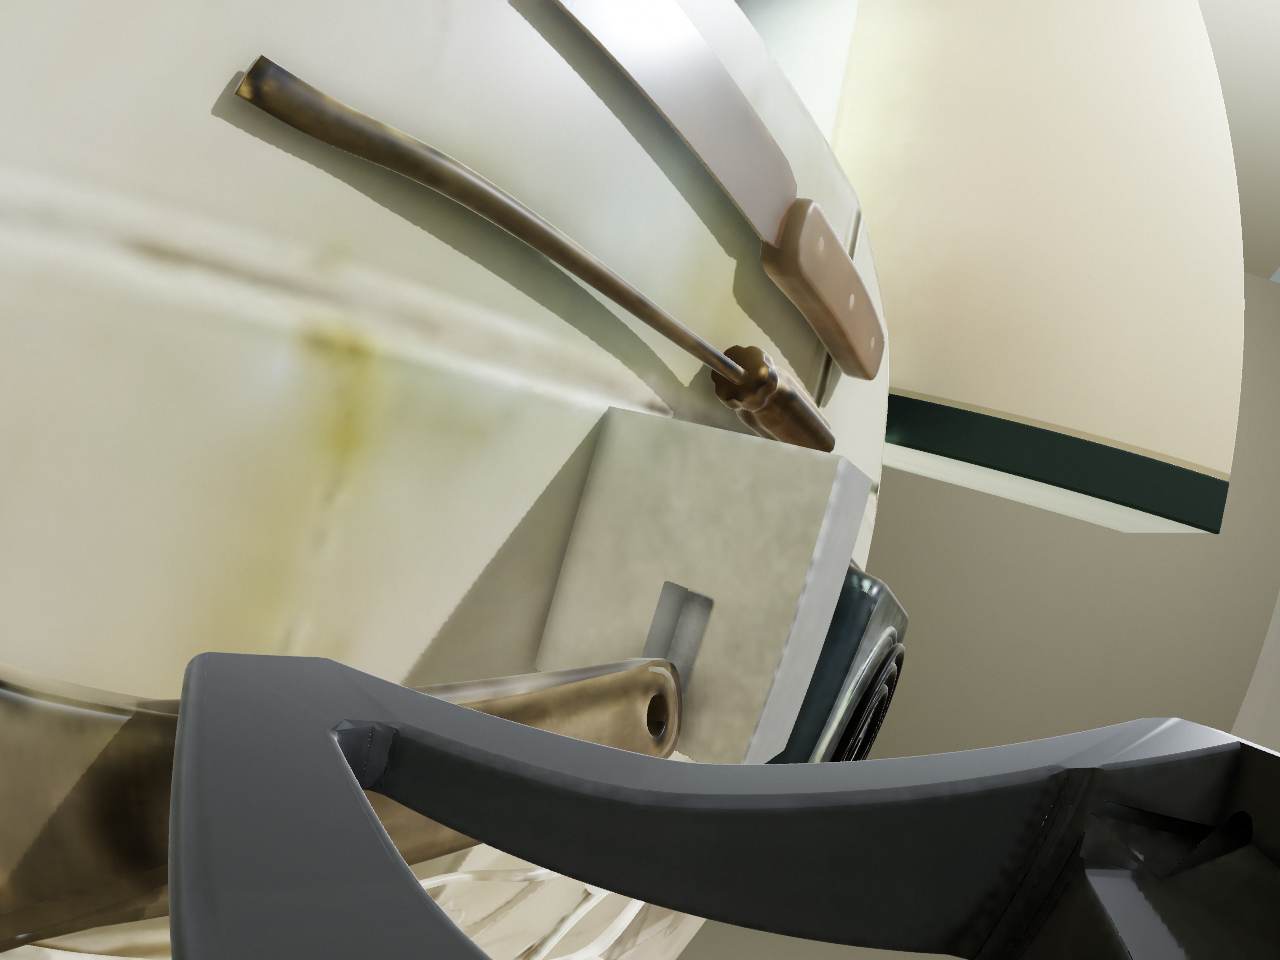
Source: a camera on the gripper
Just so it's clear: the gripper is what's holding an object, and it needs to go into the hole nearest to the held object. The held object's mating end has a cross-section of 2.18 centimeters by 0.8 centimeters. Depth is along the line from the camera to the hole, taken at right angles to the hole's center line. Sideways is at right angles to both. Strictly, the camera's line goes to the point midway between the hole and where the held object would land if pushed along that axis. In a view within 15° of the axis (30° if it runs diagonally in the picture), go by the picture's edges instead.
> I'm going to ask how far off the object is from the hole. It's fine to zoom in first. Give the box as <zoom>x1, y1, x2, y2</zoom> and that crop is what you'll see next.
<zoom>480, 510, 870, 900</zoom>
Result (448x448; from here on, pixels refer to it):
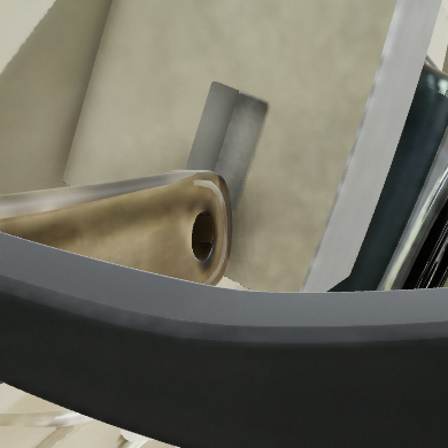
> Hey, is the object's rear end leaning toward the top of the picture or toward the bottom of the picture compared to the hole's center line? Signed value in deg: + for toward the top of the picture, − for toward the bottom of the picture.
+1
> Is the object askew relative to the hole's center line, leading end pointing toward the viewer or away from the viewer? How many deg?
away, 6 degrees
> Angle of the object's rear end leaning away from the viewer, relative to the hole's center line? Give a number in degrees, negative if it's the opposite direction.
-6
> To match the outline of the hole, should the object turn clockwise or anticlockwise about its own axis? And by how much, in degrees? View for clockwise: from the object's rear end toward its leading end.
clockwise, 21 degrees
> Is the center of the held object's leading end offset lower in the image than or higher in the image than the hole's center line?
lower
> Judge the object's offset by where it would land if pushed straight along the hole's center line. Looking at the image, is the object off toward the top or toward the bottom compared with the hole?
It's off toward the bottom of the image.
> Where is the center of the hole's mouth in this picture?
(220, 156)
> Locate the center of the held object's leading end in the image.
(214, 223)
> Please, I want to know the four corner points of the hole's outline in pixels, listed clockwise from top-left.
(212, 79), (270, 102), (227, 232), (174, 204)
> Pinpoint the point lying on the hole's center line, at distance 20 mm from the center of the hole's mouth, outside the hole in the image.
(159, 164)
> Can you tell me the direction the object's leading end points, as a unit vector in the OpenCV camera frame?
[0.47, 0.21, 0.86]
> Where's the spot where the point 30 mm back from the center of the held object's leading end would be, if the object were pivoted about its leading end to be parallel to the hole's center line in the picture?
(110, 252)
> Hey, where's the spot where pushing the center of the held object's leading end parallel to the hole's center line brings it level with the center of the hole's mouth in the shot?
(230, 219)
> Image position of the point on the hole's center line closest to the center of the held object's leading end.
(204, 158)
